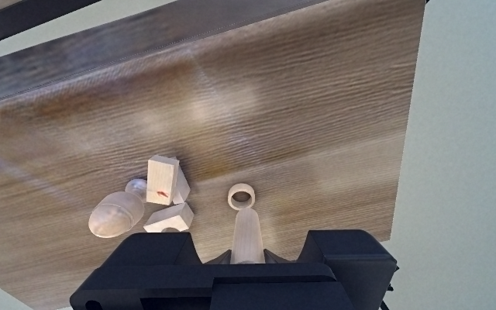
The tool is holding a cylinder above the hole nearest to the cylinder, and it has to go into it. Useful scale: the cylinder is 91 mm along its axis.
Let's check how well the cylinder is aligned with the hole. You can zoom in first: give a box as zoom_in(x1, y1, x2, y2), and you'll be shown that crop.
zoom_in(150, 150, 300, 300)
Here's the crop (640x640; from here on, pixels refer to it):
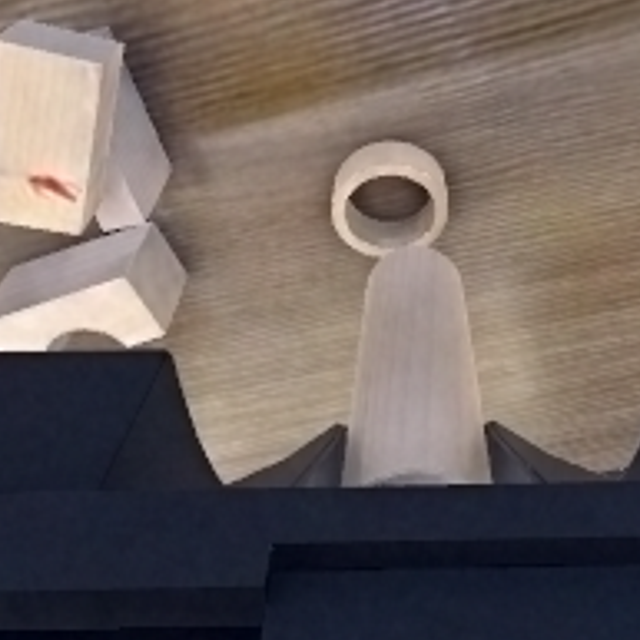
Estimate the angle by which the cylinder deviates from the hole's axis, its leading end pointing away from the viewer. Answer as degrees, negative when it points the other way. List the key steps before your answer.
Leading end at (414, 291)
50 mm back along its center line: (415, 396)
If it were straight, that would be at (421, 446)
The difference has a component of 41.9 px toward the viewer
At about 2.8 px/mm, that's 41.9 / 2.8 = 15.0 mm
Its tail end leans asin(15.0 / 50) = 17° that way, so its leading end points away from the viewer
Answer: 17
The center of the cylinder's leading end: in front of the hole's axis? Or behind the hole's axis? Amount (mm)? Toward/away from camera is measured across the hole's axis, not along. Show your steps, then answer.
Leading end at (414, 291), hole at (390, 212)
Gap along the axis ≈ 32.9 mm
Pushed straight in, it lands at (411, 221)
Its miss has a component of 9.6 px away from the viewer
Scale that way ≈ 2.23 px/mm
Offset = 9.6 / 2.23 = 4.3 mm
Answer: 4.3 mm behind
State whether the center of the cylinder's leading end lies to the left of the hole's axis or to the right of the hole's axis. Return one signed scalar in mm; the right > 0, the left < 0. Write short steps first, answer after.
Leading end at (414, 291), hole at (390, 212)
Gap along the axis ≈ 32.9 mm
Pushed straight in, it lands at (411, 221)
Its miss has a component of 21.1 px to the right
Scale that way ≈ 2.78 px/mm
Offset = 21.1 / 2.78 = 7.6 mm
Answer: 7.6
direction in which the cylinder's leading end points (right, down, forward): [-0.01, -0.10, 1.00]
